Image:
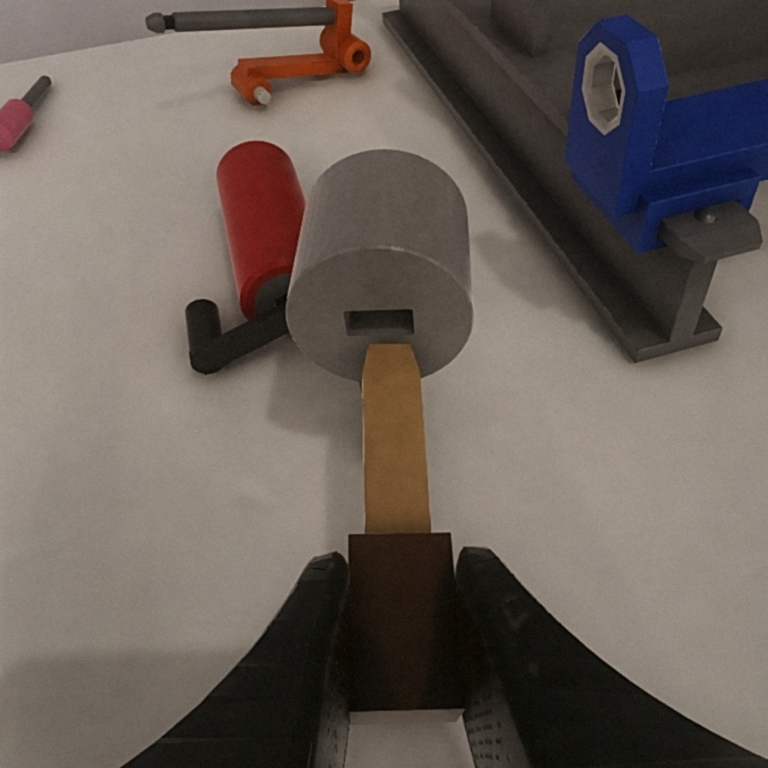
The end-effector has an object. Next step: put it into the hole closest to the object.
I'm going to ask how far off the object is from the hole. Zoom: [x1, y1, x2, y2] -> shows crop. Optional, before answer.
[250, 260, 500, 510]
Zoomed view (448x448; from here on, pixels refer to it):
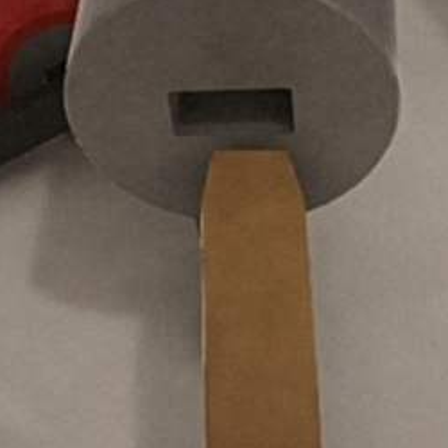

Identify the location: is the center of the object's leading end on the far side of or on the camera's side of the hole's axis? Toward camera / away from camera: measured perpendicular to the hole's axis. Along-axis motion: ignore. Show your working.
Leading end at [250, 153], hole at [231, 112]
Gap along the axis ≈ 2.2 mm
Pushed straight in, it lands at [250, 140]
Its miss has a component of 26.8 px away from the camera
Scale that way ≈ 5.97 px/mm
Offset = 26.8 / 5.97 = 4.5 mm
=> Far side

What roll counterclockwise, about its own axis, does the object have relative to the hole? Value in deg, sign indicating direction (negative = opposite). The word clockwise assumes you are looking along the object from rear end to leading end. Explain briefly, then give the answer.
Across its leading end, its midline runs from [210, 153] to [289, 153]
Matched to the hole, that would run from [210, 156] to [289, 150]
So it's rolled about 6° clockwise
=> -6

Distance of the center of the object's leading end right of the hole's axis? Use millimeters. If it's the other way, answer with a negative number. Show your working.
Leading end at [250, 153], hole at [231, 112]
Gap along the axis ≈ 2.2 mm
Pushed straight in, it lands at [250, 140]
Its miss has a component of 20.7 px right
Scale that way ≈ 8.29 px/mm
Offset = 20.7 / 8.29 = 2.5 mm
=> 2.5

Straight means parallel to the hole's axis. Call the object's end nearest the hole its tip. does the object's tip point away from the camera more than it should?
no

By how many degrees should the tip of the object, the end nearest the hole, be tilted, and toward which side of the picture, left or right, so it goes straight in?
4° to the right

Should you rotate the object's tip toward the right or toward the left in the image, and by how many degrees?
Toward the right, 4°

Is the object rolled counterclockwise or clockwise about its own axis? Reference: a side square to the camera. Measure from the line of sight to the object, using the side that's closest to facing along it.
Clockwise

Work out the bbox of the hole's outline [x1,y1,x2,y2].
[166, 87, 294, 136]

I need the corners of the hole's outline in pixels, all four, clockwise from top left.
[166, 91], [291, 87], [294, 133], [174, 136]

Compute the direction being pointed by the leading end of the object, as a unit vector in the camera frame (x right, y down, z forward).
[-0.03, -0.83, 0.56]

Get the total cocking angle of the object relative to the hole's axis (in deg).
9
